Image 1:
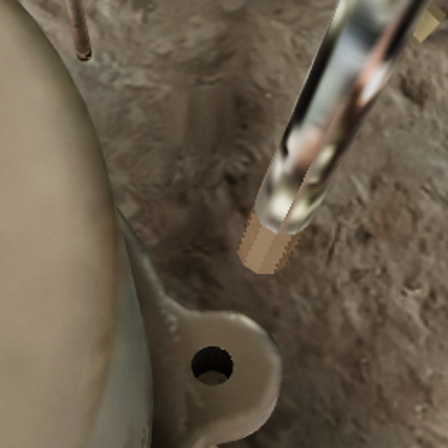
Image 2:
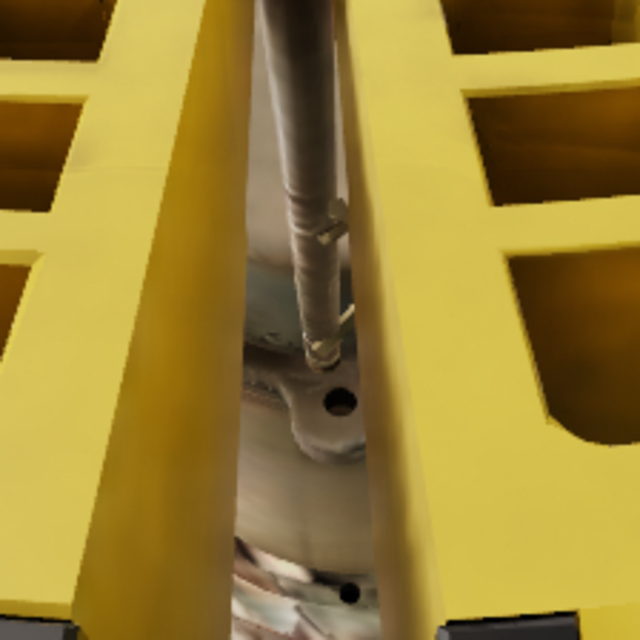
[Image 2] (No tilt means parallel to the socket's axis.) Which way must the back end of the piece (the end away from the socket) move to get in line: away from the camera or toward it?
Away from the camera
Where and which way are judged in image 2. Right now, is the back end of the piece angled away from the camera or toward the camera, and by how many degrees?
Toward the camera, 11 degrees
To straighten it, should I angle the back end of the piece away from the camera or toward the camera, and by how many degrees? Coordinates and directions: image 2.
Away from the camera, 11 degrees
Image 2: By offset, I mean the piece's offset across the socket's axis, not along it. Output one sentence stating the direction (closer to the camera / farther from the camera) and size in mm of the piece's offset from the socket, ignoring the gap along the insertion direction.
The piece is 4 mm closer to the camera.
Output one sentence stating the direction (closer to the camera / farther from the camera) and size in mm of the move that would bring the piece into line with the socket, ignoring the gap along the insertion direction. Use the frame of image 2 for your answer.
Move it 4 mm farther from the camera.
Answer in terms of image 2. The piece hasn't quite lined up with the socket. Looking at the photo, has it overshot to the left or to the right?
It has overshot to the left.
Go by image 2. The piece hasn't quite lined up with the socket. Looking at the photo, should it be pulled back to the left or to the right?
It should be pulled back to the right.
